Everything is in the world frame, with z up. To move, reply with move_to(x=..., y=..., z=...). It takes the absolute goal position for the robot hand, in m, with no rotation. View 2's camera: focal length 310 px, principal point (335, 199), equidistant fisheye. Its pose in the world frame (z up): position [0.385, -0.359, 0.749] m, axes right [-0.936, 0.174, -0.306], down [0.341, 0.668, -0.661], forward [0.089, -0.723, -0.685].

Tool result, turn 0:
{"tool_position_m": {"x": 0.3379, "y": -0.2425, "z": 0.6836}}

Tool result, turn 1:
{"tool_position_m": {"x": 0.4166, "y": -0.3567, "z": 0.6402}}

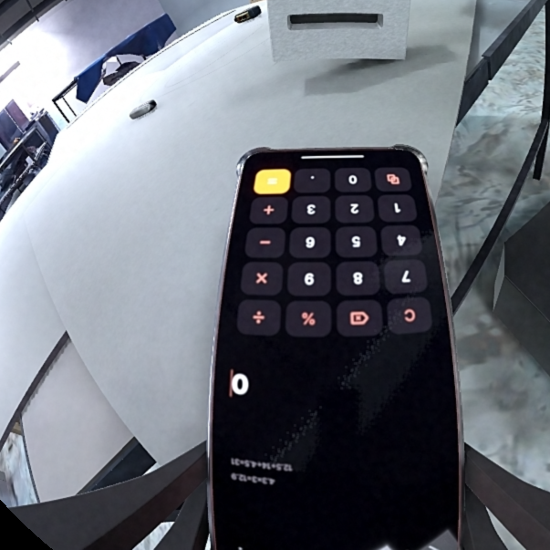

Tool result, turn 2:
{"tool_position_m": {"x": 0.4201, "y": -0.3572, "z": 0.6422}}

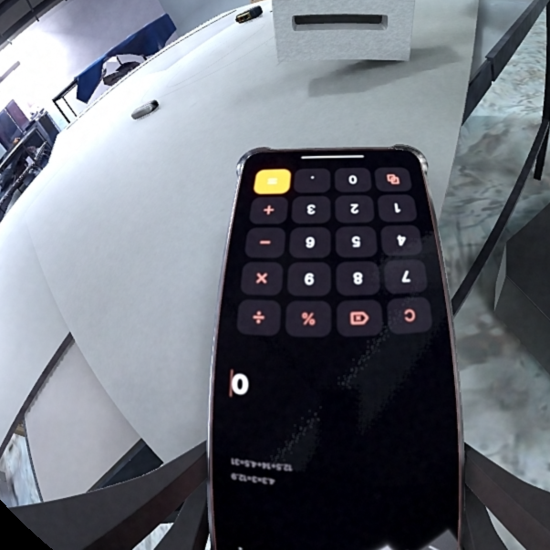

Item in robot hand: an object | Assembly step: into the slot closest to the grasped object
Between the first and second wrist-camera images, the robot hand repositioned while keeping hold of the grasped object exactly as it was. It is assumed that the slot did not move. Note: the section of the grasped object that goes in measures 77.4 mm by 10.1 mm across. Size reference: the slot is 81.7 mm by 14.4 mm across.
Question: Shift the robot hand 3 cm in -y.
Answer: move_to(x=0.4201, y=-0.3872, z=0.6422)

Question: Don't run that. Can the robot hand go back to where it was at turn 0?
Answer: move_to(x=0.3379, y=-0.2425, z=0.6836)

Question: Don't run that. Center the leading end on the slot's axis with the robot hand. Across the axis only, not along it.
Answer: move_to(x=0.4016, y=-0.3547, z=0.6552)
